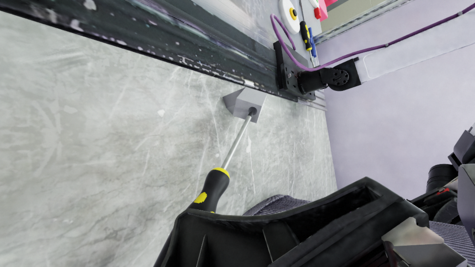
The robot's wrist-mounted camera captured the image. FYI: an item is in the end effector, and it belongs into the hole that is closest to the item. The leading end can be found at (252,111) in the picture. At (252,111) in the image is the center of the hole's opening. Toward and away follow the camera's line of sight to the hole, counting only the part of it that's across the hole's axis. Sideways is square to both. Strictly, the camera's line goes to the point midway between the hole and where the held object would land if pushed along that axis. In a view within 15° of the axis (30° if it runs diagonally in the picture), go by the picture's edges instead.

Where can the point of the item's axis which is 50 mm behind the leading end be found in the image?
(239,136)
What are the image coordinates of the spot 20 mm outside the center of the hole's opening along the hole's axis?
(249,117)
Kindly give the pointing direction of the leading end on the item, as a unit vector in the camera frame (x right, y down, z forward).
[0.33, -0.65, 0.68]
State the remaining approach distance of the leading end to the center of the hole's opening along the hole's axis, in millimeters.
Can't tell exactly at this size: probably 0 to 21 mm. A closer look would help.
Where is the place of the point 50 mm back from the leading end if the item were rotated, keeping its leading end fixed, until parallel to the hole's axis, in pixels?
(243,127)
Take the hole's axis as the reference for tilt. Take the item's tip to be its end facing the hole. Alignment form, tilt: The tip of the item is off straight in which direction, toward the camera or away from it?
The tip is off straight by 15° toward the camera.
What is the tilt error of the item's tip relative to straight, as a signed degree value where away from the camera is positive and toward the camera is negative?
-15°
